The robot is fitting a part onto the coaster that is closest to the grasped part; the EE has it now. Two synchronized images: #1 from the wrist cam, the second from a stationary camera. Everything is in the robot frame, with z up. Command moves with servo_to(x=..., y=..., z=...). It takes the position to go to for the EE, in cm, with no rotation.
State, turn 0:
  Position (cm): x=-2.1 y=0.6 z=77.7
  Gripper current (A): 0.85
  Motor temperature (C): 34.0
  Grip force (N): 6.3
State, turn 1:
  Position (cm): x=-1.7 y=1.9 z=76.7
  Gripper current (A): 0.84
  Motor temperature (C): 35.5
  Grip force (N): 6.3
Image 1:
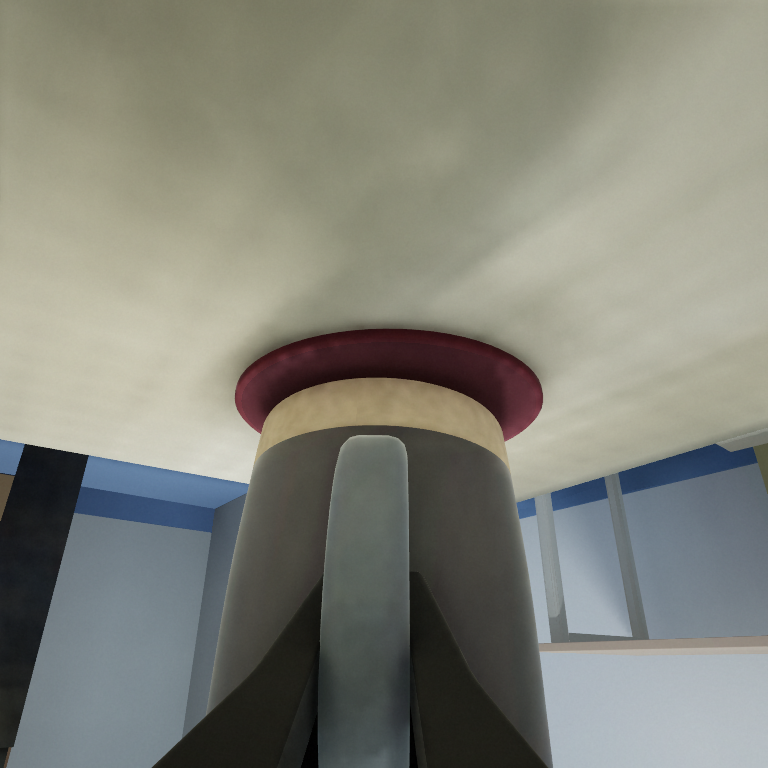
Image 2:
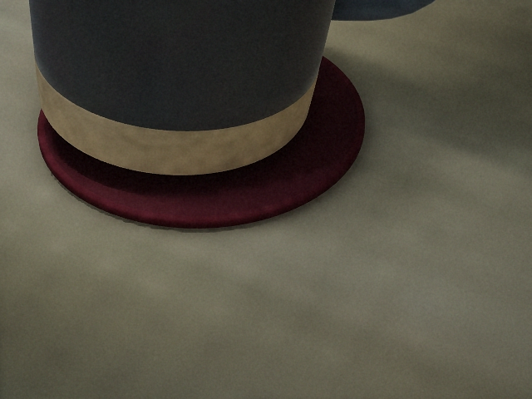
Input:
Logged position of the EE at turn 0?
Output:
x=-2.1 y=0.6 z=77.7
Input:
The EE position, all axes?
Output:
x=-1.7 y=1.9 z=76.7
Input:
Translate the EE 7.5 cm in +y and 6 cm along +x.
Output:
servo_to(x=4.3, y=9.4, z=76.7)
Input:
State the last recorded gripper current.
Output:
0.84 A
